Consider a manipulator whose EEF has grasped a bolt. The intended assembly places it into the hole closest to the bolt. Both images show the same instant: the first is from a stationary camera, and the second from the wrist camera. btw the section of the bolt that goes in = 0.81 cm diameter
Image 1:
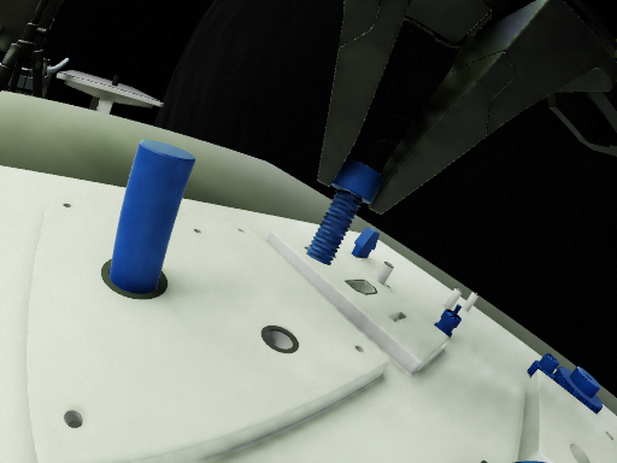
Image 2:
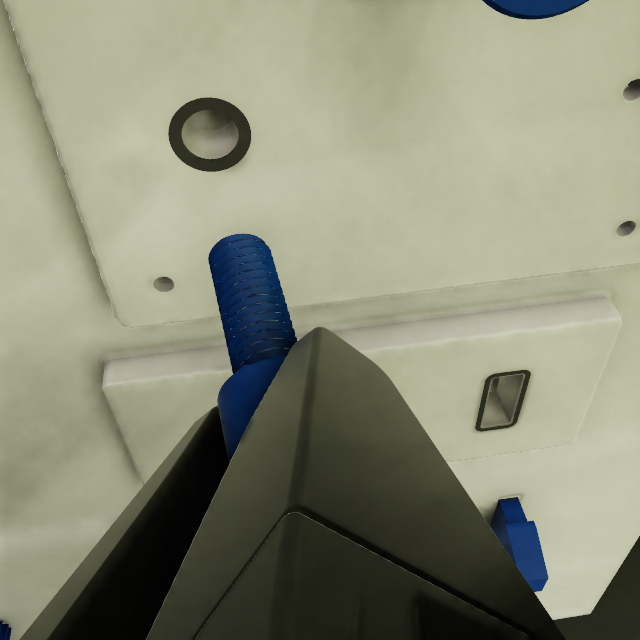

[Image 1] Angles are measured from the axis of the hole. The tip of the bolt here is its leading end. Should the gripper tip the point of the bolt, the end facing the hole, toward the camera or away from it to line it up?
Away from it

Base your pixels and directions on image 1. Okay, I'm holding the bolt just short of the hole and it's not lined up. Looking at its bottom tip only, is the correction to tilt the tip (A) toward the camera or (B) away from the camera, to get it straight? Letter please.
B

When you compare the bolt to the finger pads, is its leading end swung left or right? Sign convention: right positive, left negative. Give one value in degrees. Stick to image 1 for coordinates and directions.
1

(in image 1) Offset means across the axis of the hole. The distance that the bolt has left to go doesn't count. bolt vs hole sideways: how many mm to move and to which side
1.2 mm, right

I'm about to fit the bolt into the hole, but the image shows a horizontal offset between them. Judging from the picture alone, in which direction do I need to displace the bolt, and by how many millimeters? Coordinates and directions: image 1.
Right, 1.2 mm.

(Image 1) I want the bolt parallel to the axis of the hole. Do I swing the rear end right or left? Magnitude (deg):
0°

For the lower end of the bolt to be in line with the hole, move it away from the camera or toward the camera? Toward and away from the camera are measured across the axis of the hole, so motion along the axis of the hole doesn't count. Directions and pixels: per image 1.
Toward

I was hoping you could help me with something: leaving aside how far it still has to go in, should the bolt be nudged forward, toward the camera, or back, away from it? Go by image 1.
forward
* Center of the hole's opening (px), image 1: [280, 338]
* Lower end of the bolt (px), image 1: [317, 258]
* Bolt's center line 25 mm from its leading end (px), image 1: [358, 179]
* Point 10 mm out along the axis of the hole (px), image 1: [293, 314]
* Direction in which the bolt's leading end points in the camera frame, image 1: [-0.45, 0.89, 0.07]
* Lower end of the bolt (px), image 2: [239, 255]
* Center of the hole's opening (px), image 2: [210, 136]
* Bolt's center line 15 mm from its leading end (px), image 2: [263, 349]
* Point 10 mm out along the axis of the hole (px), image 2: [212, 170]
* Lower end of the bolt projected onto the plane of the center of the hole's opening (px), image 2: [229, 144]
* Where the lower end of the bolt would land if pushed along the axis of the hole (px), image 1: [279, 332]

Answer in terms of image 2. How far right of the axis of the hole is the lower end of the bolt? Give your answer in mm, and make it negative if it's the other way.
2.9

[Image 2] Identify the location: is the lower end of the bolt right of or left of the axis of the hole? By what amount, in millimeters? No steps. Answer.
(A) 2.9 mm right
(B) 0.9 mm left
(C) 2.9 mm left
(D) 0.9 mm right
A
